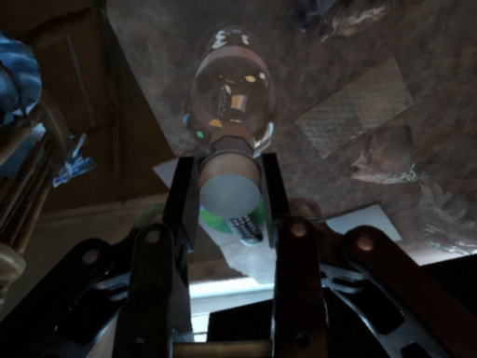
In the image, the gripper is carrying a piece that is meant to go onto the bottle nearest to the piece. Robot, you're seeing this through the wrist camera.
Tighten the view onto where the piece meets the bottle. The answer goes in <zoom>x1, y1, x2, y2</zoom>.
<zoom>150, 110, 270, 230</zoom>
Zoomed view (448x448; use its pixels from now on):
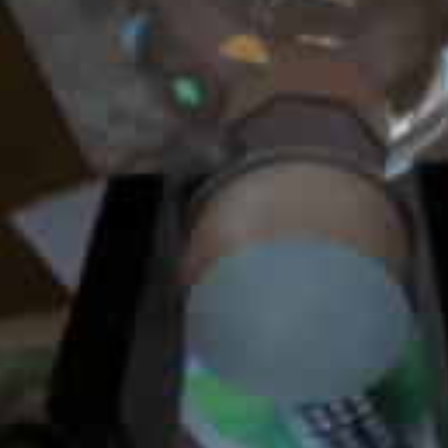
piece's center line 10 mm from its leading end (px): (299, 296)
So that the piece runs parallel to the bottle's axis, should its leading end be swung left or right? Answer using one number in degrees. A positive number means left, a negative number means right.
0
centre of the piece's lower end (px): (301, 245)
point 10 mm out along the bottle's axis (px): (301, 210)
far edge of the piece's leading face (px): (298, 330)
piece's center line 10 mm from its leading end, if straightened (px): (299, 298)
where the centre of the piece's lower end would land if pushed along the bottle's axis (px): (302, 185)
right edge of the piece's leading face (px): (417, 249)
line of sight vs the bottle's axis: 35 degrees
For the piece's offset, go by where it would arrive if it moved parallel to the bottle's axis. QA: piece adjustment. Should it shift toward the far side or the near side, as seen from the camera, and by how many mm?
Near side, 3.2 mm
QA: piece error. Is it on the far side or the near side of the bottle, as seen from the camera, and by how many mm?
Far side, 3.2 mm
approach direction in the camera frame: [-0.01, -0.65, 0.76]
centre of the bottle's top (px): (302, 166)
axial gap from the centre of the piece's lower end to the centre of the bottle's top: 13.3 mm
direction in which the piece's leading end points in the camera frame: [0.00, -0.63, 0.78]
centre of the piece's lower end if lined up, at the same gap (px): (300, 226)
